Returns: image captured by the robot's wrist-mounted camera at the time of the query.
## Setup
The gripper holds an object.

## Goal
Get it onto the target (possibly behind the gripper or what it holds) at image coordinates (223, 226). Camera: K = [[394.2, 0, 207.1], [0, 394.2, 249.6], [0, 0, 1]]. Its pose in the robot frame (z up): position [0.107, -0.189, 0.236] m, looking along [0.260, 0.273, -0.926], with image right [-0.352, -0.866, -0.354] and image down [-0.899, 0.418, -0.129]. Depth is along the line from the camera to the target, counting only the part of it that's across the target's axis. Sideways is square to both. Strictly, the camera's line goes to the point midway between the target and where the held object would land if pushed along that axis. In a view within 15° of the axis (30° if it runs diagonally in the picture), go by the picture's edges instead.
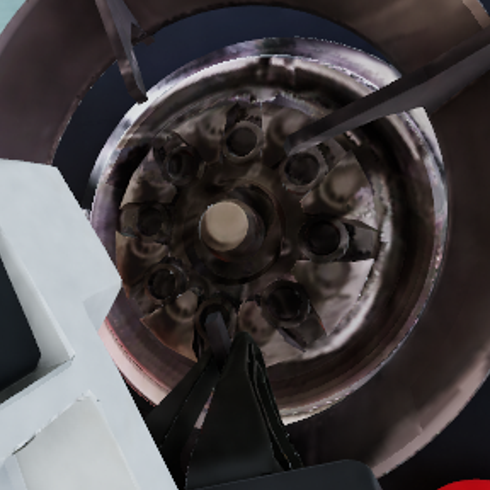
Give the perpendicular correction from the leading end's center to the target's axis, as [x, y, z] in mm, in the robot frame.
[-3.8, -0.7, 0.0]

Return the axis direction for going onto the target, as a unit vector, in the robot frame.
[0.00, 0.00, -1.00]

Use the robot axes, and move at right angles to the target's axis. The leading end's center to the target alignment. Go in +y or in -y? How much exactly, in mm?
-y, 0.7 mm

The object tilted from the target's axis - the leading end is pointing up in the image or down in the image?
up

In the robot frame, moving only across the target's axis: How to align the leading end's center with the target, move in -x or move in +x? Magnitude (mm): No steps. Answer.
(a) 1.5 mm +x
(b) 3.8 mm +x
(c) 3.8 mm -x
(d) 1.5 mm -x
c

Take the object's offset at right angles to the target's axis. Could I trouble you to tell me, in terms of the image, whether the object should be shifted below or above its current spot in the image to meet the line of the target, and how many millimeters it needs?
Below, 1.6 mm

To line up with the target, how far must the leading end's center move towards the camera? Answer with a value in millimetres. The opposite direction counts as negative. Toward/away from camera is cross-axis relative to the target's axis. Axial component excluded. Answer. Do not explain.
3.5

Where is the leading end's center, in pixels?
[213, 216]

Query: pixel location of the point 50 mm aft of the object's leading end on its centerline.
[167, 198]

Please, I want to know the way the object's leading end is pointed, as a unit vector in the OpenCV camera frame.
[0.36, 0.06, 0.93]

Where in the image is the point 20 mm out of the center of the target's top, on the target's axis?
[209, 218]

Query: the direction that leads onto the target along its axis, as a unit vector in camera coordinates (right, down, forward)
[0.35, 0.13, 0.93]

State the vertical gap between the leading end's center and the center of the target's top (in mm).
9.7 mm

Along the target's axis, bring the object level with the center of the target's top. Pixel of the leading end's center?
[219, 220]

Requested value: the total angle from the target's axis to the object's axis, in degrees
4.0 deg
